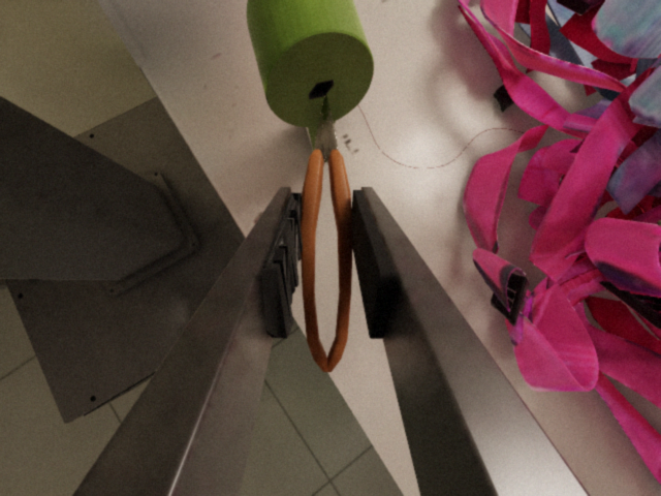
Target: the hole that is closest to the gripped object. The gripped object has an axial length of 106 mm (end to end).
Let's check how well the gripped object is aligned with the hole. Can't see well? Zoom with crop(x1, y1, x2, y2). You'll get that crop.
crop(290, 50, 400, 160)
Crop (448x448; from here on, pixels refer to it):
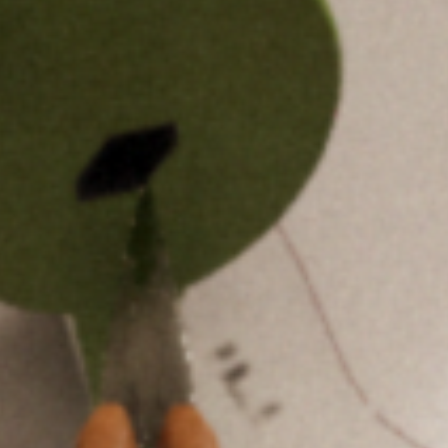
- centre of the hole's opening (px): (125, 163)
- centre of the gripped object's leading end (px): (145, 175)
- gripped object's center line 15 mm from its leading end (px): (146, 312)
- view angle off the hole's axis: 49°
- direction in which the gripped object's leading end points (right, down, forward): [-0.01, -0.99, 0.14]
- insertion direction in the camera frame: [-0.26, -0.96, 0.14]
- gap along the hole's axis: 1.7 mm
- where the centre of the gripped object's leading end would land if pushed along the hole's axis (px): (140, 161)
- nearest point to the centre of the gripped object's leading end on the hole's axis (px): (130, 178)
